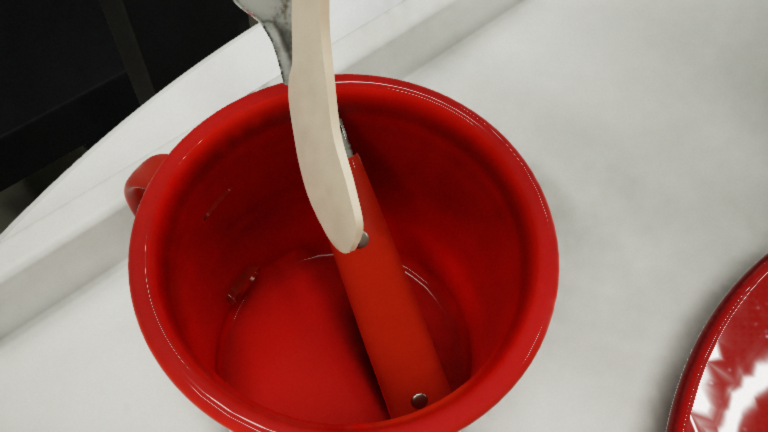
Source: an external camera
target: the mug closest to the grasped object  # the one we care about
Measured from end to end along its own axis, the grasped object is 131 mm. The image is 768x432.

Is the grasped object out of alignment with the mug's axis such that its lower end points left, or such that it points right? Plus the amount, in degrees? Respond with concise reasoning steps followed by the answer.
Lower end at (322, 219)
50 mm back along its center line: (318, 43)
If it were straight, that would be at (313, 49)
The difference has a component of 4.4 px right
At about 6.7 px/mm, that's 4.4 / 6.7 = 0.7 mm
Its back end leans asin(0.7 / 50) = 1° that way, so its lower end points left
Answer: 1 degree left
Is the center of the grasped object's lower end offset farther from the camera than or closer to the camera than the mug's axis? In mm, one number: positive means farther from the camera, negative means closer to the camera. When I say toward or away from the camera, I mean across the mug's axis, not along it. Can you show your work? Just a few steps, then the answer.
Lower end at (322, 219), mug at (351, 234)
Gap along the axis ≈ 3.4 mm
Pushed straight in, it lands at (323, 227)
Its miss has a component of 7.2 px farther from the camera
Scale that way ≈ 4.05 px/mm
Offset = 7.2 / 4.05 = 1.8 mm
Answer: 1.8
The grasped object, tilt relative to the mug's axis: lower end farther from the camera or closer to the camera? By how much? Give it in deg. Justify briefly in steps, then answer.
If it were straight, the grasped object would be seen about 30° from end-on
It's seen about 32° from end-on
Its back end leans 32 - 30 = 2° farther from the camera, so its lower end points closer to the camera
Answer: 2 degrees closer
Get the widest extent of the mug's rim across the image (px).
389
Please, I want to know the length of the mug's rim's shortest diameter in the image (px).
341
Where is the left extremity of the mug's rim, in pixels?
(154, 237)
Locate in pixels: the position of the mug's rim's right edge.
(542, 230)
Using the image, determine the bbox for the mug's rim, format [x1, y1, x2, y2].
[153, 87, 541, 430]
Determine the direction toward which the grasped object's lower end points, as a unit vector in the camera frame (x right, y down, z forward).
[-0.06, 0.53, 0.84]
